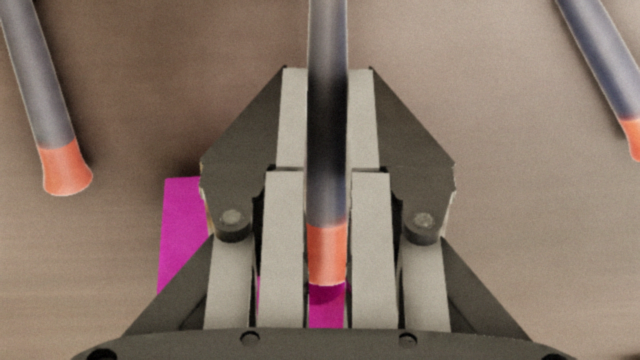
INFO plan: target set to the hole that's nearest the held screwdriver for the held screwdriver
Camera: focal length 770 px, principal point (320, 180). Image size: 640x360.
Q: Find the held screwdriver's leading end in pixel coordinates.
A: (325, 271)

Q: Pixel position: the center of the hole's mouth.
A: (313, 281)

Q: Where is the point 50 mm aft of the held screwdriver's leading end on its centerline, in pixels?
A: (327, 106)

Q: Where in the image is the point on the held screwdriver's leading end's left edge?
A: (296, 270)

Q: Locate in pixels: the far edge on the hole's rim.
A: (314, 259)

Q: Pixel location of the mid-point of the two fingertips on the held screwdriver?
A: (326, 114)

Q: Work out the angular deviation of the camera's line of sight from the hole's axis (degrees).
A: 44°

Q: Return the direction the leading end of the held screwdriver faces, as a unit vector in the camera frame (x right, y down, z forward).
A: [-0.01, 0.90, 0.43]

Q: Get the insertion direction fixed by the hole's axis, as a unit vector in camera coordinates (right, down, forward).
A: [-0.01, 0.78, 0.63]

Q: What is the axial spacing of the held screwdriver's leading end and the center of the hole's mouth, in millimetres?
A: 3.9 mm

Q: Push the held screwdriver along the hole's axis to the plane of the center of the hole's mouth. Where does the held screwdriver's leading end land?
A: (325, 280)

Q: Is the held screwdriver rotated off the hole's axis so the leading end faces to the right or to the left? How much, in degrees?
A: Right, 1°

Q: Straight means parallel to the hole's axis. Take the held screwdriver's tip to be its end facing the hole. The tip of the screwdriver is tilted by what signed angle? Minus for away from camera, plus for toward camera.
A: +13°

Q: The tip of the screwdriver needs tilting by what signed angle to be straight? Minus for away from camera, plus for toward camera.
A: -13°

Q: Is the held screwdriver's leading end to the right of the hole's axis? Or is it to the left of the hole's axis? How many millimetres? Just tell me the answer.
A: Right, 3.3 mm

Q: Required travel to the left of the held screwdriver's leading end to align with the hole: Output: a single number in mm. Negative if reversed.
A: +3.3
